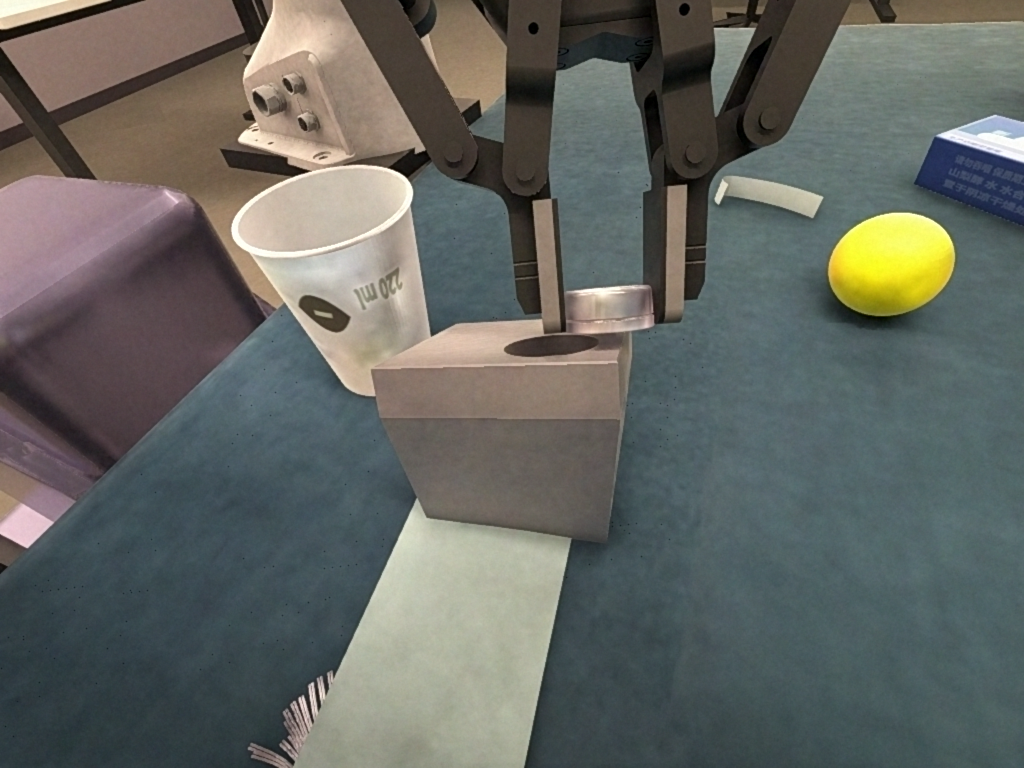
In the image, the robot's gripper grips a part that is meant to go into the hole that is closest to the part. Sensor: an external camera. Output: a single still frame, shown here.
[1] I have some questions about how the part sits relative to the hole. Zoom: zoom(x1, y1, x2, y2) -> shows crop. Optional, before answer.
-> zoom(400, 110, 770, 480)
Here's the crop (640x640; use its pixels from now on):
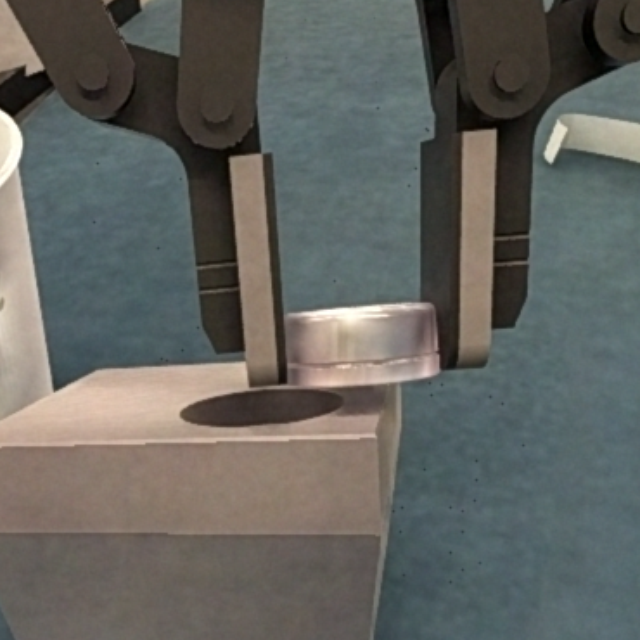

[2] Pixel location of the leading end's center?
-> (358, 377)

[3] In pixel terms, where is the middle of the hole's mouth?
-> (261, 406)

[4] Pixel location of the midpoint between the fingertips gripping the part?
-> (357, 330)

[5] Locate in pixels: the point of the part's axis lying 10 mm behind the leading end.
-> (356, 321)

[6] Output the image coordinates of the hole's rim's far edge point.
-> (264, 389)

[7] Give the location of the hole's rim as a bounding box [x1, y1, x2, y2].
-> [179, 388, 344, 427]

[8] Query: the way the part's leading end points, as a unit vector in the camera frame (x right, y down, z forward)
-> [0.09, 0.98, 0.19]

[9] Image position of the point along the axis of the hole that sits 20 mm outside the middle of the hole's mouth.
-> (252, 296)

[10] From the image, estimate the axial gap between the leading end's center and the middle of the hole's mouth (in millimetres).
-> 4.2

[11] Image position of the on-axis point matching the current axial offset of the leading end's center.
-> (259, 384)

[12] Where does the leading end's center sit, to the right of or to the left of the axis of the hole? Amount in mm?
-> 17.9 mm right

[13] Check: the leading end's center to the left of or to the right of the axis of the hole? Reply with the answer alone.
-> Right

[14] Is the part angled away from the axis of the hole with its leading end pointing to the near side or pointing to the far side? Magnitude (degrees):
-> 6° to the near side

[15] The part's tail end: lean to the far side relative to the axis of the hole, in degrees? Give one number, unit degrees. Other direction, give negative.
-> 6

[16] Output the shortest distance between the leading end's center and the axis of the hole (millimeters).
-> 17.9
